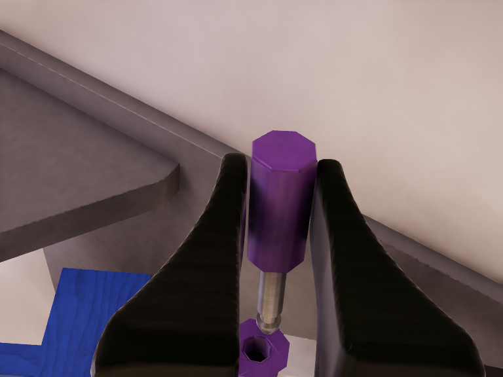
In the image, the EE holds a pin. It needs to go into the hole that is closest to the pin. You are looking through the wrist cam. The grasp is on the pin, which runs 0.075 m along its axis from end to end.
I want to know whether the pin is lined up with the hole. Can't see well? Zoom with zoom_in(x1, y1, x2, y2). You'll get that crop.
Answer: zoom_in(190, 237, 330, 377)
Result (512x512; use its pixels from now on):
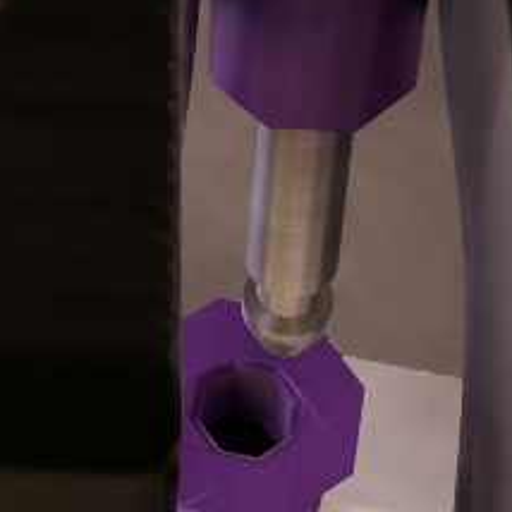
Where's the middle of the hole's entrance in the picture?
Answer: [247, 409]
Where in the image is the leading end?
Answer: [284, 339]
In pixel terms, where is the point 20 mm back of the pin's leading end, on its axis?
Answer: [297, 199]
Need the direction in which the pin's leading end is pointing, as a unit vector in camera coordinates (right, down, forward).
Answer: [-0.04, 0.74, 0.67]
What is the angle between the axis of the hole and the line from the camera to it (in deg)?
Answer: 28
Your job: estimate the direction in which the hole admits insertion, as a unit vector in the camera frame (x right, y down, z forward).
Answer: [-0.09, 0.67, 0.73]
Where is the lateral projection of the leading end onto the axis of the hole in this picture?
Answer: [262, 335]
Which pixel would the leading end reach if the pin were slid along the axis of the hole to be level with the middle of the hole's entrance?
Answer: [267, 413]
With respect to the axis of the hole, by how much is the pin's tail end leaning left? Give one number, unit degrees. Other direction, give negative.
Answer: +4
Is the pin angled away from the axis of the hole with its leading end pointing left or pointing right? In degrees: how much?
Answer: 4° right
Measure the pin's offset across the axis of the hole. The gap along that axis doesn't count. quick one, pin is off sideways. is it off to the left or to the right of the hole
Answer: to the right
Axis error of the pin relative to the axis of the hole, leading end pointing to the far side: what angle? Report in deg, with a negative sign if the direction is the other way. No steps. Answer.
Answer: -5
